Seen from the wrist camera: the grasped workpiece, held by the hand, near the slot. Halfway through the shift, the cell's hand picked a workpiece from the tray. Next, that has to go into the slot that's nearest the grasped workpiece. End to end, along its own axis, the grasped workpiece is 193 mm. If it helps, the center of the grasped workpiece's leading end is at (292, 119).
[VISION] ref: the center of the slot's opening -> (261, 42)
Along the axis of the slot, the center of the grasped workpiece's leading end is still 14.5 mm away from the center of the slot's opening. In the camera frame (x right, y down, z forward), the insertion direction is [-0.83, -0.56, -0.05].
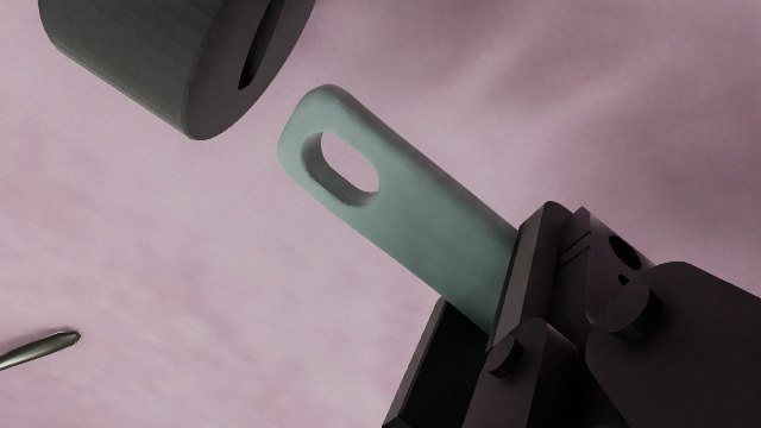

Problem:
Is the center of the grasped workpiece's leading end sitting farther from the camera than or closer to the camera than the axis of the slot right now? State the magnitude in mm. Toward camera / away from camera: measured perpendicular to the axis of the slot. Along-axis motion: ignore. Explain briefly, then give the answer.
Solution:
Leading end at (292, 119), slot at (261, 42)
Gap along the axis ≈ 14.5 mm
Pushed straight in, it lands at (230, 77)
Its miss has a component of 7.7 px closer to the camera
Scale that way ≈ 1.66 px/mm
Offset = 7.7 / 1.66 = 4.6 mm
Answer: 4.6 mm closer
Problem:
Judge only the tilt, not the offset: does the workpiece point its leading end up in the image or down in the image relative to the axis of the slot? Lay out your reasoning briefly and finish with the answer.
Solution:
Leading end at (292, 119)
30 mm back along its center line: (412, 214)
If it were straight, that would be at (418, 204)
The difference has a component of 10.6 px down in the image
At about 5.12 px/mm, that's 10.6 / 5.12 = 2.1 mm
Its tail end leans asin(2.1 / 30) = 4° that way, so its leading end points up in the image
Answer: Up
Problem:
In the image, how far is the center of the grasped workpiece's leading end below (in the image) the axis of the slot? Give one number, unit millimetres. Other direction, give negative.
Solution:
9.1
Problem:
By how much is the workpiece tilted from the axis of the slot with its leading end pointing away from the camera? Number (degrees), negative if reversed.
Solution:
8
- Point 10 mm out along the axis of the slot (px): (302, 70)
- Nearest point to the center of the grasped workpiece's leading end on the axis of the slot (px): (321, 83)
